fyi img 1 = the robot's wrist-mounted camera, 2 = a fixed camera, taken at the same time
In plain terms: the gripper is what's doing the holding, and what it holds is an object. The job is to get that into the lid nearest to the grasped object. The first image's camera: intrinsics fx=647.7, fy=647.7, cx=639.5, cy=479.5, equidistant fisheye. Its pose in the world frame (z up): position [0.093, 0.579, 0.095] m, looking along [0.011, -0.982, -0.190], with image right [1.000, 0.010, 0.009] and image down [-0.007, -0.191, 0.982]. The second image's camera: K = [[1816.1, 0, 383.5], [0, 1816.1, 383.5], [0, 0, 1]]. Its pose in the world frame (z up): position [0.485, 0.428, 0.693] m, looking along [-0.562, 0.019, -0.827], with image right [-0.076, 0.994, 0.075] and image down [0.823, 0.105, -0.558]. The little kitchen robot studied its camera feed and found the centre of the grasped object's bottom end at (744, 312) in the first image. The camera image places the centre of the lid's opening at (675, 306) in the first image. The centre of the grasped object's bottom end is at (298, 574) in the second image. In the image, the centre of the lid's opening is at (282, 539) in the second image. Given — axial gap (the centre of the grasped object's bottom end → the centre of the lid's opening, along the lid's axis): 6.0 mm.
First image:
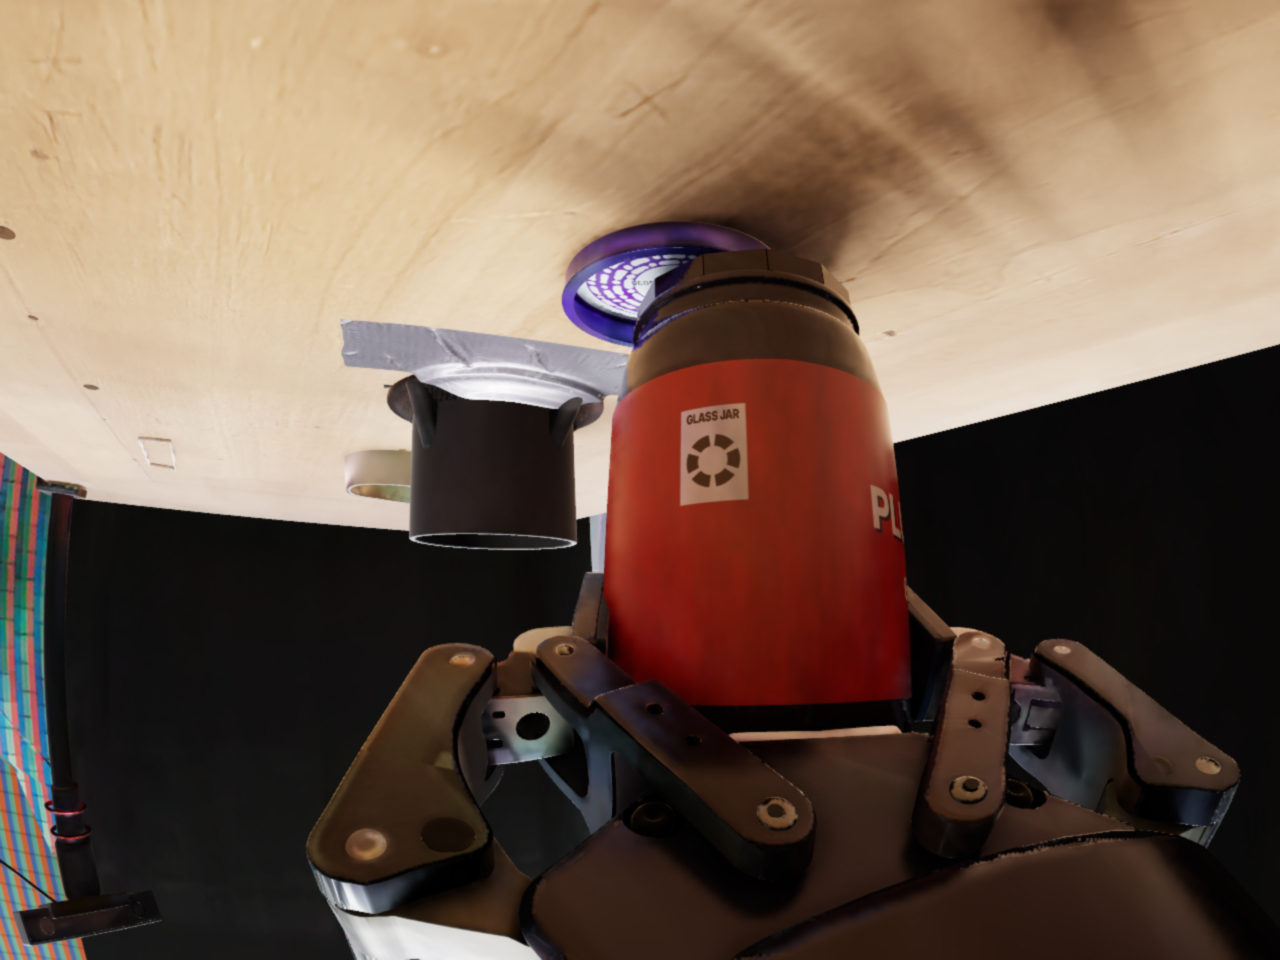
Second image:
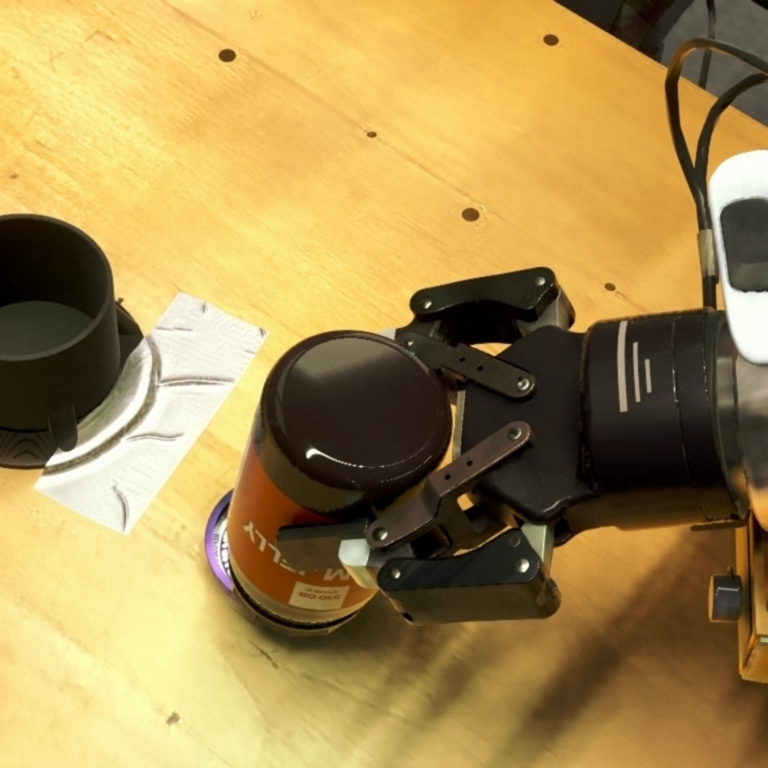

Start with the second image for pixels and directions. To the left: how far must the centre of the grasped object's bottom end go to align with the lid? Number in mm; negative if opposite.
7.6
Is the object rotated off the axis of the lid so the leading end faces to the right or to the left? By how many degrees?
left, 8 degrees
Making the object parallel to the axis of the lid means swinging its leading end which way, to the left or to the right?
right
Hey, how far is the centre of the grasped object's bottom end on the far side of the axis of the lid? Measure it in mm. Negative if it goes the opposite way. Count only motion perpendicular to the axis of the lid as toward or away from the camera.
-19.2
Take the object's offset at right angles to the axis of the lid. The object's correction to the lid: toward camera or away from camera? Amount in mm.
Away from camera, 19.2 mm.
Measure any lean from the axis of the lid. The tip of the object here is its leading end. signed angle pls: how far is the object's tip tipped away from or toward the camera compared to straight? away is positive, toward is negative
-2°
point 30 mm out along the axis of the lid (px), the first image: (677, 402)
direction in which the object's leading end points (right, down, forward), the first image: [0.03, -0.95, 0.33]
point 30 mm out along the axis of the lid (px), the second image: (284, 504)
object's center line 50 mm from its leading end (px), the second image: (321, 513)
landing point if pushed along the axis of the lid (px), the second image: (298, 580)
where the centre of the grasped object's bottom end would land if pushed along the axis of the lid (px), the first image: (742, 293)
